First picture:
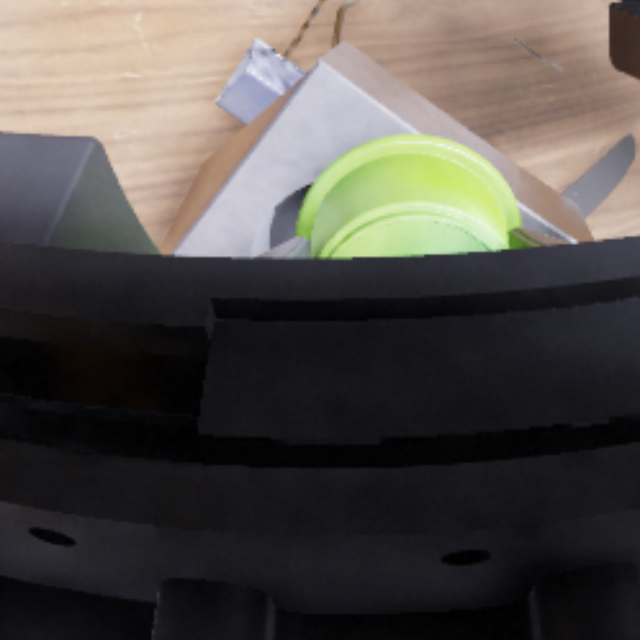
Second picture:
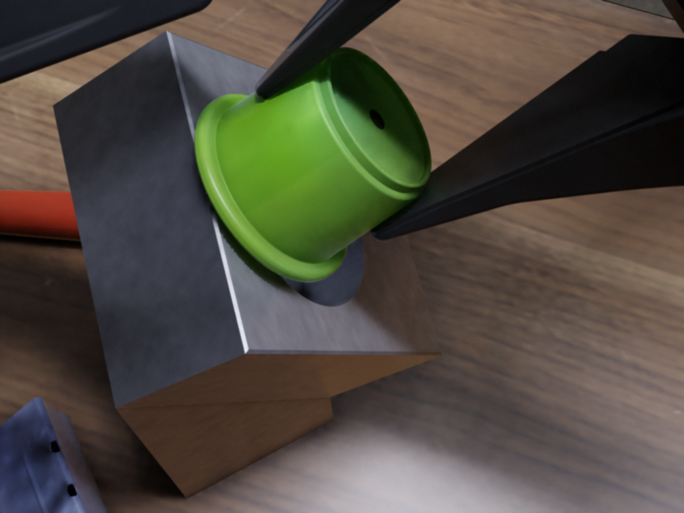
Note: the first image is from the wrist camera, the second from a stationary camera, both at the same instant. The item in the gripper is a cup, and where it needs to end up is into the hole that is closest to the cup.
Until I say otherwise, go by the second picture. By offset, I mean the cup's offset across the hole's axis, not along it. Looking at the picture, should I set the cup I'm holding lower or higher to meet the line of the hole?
lower
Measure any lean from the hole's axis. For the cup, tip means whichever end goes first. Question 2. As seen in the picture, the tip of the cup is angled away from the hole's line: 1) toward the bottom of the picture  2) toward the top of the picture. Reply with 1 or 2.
1
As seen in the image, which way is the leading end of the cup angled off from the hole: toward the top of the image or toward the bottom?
bottom
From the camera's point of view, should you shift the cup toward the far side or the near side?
The far side
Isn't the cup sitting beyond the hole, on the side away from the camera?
No
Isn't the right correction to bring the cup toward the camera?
No
